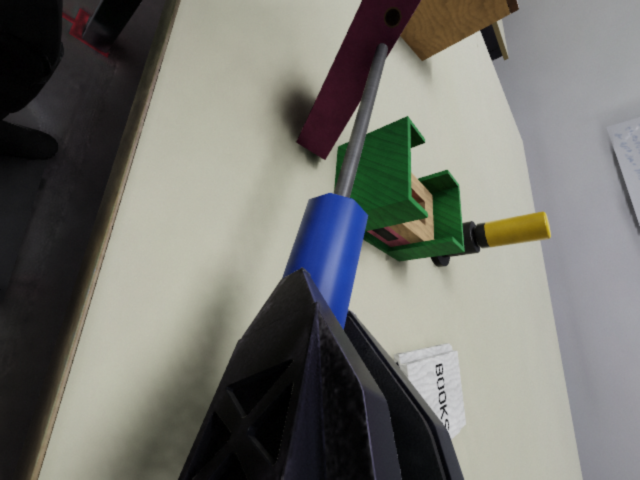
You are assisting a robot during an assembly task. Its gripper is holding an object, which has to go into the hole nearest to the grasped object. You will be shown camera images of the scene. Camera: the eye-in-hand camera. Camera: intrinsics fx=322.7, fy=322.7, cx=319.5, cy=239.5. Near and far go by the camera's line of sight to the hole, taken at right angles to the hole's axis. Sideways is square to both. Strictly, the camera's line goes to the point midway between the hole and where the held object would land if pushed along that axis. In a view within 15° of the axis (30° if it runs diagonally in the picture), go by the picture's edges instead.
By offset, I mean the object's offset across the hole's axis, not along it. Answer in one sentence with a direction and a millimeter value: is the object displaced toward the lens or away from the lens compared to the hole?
It is displaced 9 mm away from the lens.

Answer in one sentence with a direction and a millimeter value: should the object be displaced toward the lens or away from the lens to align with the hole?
It should be displaced 9 mm toward the lens.

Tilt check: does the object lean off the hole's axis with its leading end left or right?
Left

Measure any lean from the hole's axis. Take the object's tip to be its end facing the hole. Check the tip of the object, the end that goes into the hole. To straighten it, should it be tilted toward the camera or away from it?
Away from it

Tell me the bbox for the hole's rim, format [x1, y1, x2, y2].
[385, 8, 399, 25]

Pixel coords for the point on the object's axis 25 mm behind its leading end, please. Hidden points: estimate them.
(371, 87)

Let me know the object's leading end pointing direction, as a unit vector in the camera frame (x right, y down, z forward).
[0.24, -0.83, 0.49]

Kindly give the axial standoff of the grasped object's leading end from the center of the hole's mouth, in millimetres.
2 mm

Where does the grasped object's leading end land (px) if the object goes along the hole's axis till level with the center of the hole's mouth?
(383, 45)

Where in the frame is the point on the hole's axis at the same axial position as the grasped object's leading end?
(391, 18)
